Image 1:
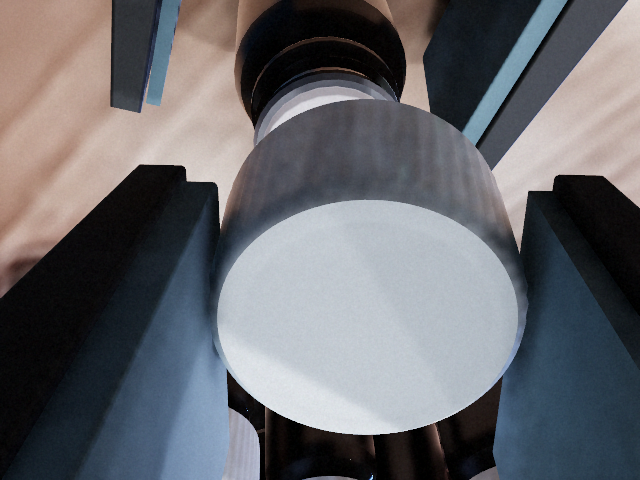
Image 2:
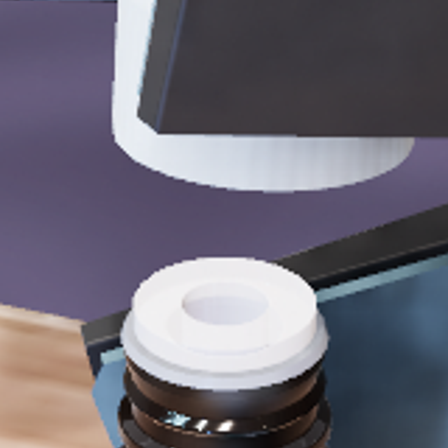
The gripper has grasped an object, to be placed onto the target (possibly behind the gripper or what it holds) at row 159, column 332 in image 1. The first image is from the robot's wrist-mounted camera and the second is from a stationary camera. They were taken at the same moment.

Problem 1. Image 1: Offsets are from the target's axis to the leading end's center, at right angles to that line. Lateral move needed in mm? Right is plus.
-2.1 mm
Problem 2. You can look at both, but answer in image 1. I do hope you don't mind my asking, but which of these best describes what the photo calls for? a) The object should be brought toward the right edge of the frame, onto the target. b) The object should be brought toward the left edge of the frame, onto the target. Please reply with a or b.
b
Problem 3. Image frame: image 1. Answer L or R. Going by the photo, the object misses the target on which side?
R
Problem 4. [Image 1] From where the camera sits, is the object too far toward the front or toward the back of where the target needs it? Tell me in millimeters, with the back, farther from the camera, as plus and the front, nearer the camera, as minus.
-2.7 mm
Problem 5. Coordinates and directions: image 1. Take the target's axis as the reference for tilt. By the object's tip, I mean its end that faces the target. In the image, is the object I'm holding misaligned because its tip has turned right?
Yes
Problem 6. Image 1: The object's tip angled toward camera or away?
away
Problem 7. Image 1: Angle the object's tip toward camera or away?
toward
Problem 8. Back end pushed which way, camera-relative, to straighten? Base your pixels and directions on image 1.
Away from the camera.
